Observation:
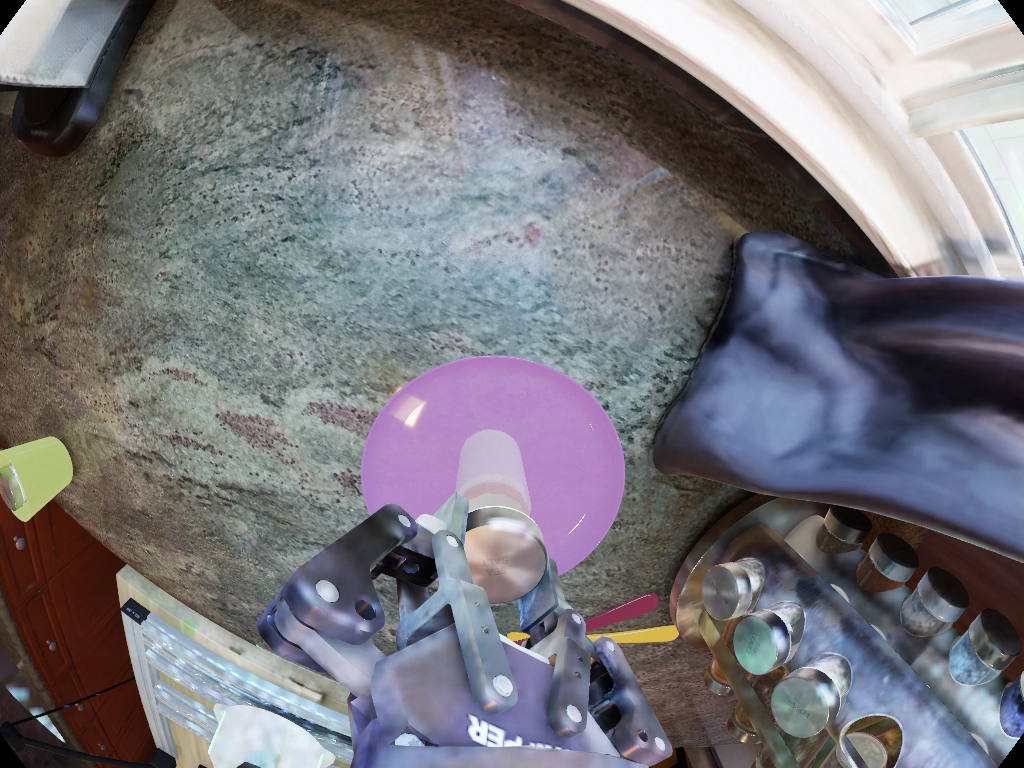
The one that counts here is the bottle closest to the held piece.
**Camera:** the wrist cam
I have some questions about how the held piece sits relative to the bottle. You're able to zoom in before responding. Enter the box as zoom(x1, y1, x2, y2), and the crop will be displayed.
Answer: zoom(410, 400, 590, 580)
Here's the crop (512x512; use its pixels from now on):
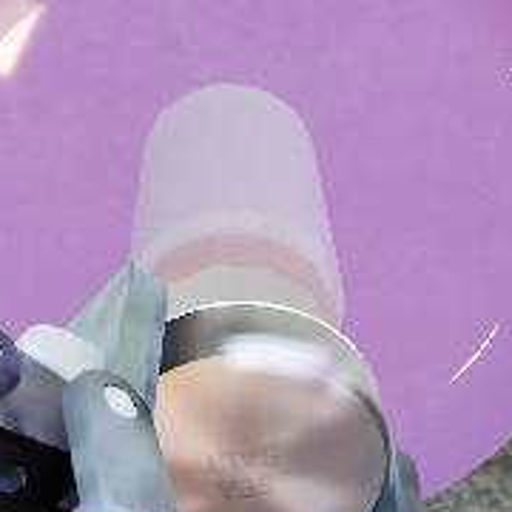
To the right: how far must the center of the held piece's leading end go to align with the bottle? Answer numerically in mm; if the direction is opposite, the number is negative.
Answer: -0.3
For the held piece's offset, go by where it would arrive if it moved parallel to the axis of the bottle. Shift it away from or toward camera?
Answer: Away
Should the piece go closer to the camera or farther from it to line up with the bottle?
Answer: Farther
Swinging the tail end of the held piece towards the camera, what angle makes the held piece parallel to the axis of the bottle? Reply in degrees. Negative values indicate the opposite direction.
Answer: -1
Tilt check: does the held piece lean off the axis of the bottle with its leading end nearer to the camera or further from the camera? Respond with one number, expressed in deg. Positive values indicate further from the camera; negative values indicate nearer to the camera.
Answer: 1
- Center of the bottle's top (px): (235, 349)
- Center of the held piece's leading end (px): (239, 421)
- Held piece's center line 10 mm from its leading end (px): (242, 458)
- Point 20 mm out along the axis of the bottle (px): (237, 410)
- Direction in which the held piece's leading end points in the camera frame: [-0.08, -0.21, 0.97]
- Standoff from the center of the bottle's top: 32.1 mm
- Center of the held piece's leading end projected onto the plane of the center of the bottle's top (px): (236, 319)
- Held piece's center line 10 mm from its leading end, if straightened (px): (241, 459)
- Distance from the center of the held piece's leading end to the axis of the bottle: 6.3 mm
